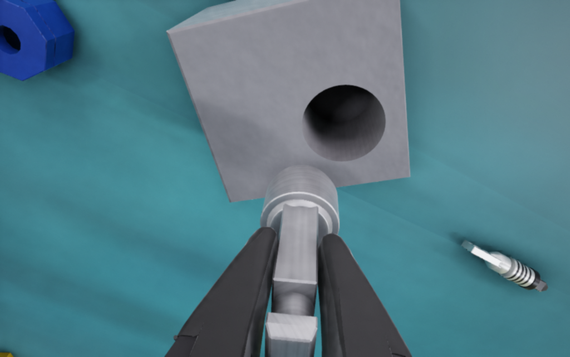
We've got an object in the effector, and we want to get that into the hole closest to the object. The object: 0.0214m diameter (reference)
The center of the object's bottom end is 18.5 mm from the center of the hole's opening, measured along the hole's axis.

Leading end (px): (302, 192)
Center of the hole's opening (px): (343, 125)
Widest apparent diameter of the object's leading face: 66 px
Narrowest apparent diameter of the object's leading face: 56 px
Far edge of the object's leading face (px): (303, 219)
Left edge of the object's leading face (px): (269, 193)
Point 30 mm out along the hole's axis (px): (349, 173)
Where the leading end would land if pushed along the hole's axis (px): (304, 162)
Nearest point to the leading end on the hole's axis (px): (346, 152)
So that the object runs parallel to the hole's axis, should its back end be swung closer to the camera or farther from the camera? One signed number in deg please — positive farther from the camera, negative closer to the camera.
+2
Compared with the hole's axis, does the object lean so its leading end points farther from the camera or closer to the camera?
Farther
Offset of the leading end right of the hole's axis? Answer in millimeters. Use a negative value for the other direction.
-13
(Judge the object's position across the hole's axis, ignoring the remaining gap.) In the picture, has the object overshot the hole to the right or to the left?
It has overshot to the left.
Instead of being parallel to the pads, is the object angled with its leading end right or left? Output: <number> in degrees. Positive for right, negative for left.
+1
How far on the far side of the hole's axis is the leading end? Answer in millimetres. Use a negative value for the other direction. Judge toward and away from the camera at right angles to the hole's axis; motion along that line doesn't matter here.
+14
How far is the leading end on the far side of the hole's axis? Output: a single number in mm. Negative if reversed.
+14
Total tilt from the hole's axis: 2°
